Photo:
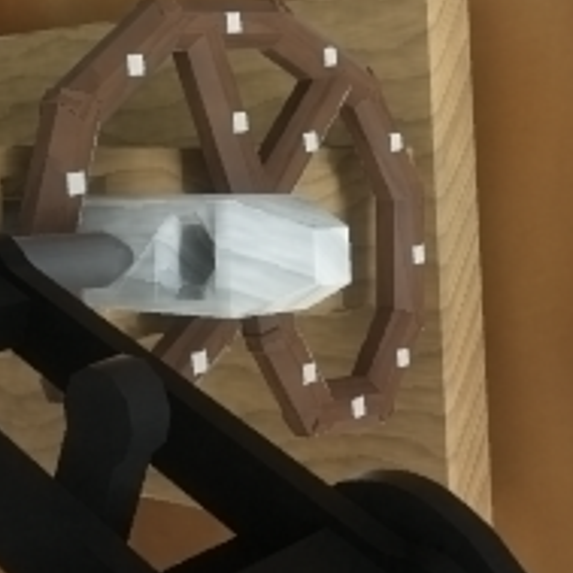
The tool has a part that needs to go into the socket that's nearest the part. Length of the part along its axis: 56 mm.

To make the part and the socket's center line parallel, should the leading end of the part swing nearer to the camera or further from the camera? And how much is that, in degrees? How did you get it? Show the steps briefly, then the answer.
If it were straight, the part would be seen about 47° from end-on
It's seen about 51° from end-on
Its back end leans 51 - 47 = 4° further from the camera, so its leading end points nearer to the camera
=> 4 degrees further

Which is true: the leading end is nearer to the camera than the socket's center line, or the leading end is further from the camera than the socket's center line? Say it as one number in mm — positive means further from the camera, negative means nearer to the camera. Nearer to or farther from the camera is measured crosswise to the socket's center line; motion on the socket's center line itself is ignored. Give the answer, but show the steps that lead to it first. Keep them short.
Leading end at (128, 256), socket at (184, 255)
Gap along the axis ≈ 3.0 mm
Pushed straight in, it lands at (147, 254)
Its miss has a component of 36.6 px further from the camera
Scale that way ≈ 6.23 px/mm
Offset = 36.6 / 6.23 = 5.9 mm
=> 5.9
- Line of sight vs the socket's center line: 44 degrees
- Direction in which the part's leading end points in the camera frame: [0.76, 0.04, 0.65]
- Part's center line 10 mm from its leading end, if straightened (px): (60, 261)
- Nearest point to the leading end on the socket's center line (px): (165, 256)
